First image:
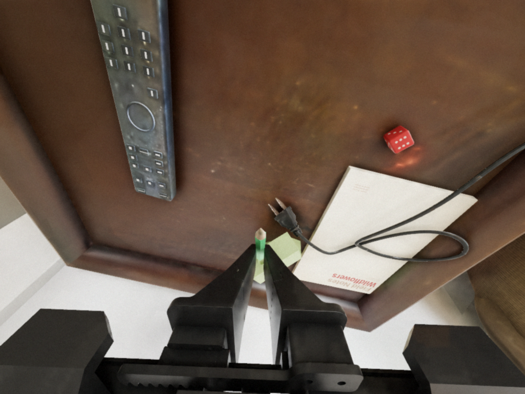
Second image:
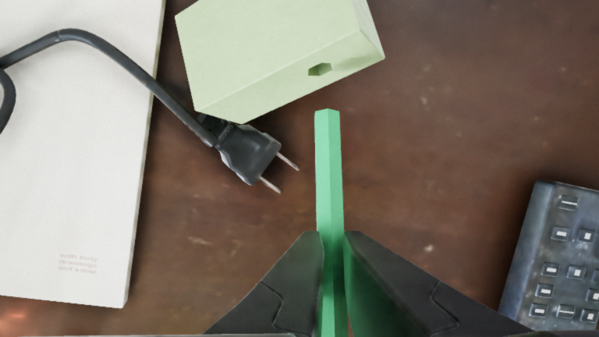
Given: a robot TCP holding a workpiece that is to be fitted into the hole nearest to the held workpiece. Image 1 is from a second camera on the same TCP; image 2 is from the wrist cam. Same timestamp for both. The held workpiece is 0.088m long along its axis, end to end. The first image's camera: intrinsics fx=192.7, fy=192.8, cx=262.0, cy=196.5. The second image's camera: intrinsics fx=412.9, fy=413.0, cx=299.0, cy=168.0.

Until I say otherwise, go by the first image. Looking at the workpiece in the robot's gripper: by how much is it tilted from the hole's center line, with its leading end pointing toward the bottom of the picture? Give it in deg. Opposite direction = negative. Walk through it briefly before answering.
Leading end at (260, 256)
50 mm back along its center line: (260, 244)
If it were straight, that would be at (244, 239)
The difference has a component of 5.2 px toward the bottom of the picture
At about 1.27 px/mm, that's 5.2 / 1.27 = 4.1 mm
Its rear end leans asin(4.1 / 50) = 5° that way, so its leading end points toward the top of the picture
Answer: -5
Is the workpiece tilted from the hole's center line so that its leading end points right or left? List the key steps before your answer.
Leading end at (260, 256)
50 mm back along its center line: (260, 244)
If it were straight, that would be at (244, 239)
The difference has a component of 15.3 px right
At about 1.26 px/mm, that's 15.3 / 1.26 = 12.1 mm
Its rear end leans asin(12.1 / 50) = 14° that way, so its leading end points left
Answer: left
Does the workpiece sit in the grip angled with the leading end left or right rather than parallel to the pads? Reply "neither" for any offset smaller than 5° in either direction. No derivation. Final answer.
neither
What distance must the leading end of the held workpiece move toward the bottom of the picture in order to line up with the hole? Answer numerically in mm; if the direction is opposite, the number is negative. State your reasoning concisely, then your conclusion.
Leading end at (260, 256), hole at (261, 260)
Gap along the axis ≈ 13.7 mm
Pushed straight in, it lands at (263, 260)
Its miss has a component of 0.2 px toward the top of the picture
Scale that way ≈ 0.98 px/mm
Offset = 0.2 / 0.98 = 0.2 mm
Answer: 0.2
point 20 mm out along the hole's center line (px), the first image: (256, 255)
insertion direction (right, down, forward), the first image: [0.23, 0.52, 0.82]
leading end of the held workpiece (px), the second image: (326, 113)
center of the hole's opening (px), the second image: (320, 69)
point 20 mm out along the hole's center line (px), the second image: (339, 132)
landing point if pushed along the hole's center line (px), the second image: (314, 71)
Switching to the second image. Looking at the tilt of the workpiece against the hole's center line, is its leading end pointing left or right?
right
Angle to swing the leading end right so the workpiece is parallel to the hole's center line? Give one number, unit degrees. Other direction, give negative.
-13
